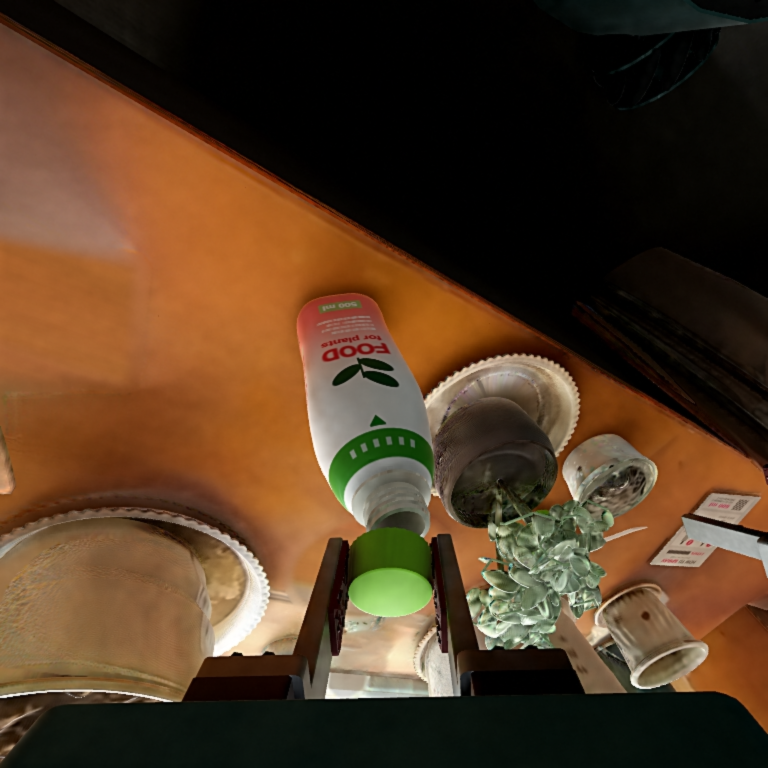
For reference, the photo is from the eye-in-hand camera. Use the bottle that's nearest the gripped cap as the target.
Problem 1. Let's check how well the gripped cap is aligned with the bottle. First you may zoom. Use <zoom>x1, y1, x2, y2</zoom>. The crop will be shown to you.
<zoom>300, 460, 460, 620</zoom>
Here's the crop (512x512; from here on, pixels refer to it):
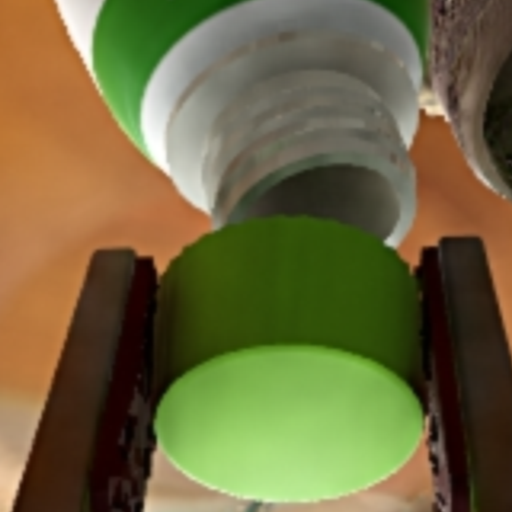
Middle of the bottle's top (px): (321, 222)
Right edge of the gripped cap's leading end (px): (419, 286)
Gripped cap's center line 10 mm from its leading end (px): (288, 378)
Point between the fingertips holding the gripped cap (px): (290, 309)
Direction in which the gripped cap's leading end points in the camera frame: [0.00, -0.55, 0.83]
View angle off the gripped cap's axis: 54 deg
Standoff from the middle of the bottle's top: 9.2 mm
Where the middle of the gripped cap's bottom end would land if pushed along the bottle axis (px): (271, 241)
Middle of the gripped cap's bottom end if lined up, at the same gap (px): (339, 283)
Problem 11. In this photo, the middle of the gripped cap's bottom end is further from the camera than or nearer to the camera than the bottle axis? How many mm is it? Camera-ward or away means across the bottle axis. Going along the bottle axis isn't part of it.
0.5 mm further
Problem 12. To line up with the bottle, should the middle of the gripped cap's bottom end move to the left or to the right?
Right
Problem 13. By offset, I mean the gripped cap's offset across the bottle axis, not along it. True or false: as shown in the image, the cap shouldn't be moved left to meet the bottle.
True
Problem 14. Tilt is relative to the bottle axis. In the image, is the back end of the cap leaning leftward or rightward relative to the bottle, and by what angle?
Leftward, 12°
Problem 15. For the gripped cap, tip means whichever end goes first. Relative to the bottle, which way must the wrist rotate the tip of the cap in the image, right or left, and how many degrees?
Left, 12 degrees
